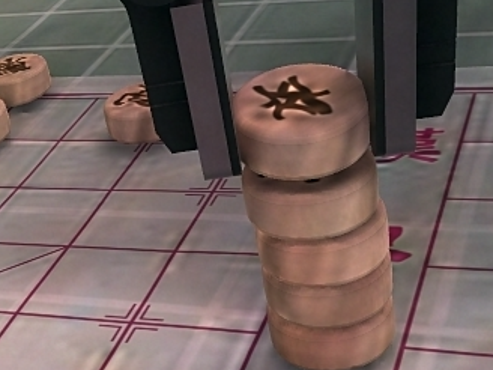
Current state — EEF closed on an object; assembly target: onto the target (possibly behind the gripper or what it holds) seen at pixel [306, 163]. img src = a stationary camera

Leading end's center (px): (302, 142)
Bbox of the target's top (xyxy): [240, 132, 374, 197]
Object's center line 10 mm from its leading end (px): (298, 96)
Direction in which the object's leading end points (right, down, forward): [0.18, 0.77, 0.61]
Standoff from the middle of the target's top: 4.4 mm
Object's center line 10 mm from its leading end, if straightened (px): (296, 93)
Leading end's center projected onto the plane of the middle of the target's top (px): (305, 163)
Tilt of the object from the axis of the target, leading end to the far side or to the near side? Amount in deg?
Far side, 7.7°
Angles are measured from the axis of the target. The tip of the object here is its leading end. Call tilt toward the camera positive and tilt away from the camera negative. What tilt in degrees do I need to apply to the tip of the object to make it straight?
+7.7°
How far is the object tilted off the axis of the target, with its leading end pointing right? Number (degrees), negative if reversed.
-1.3
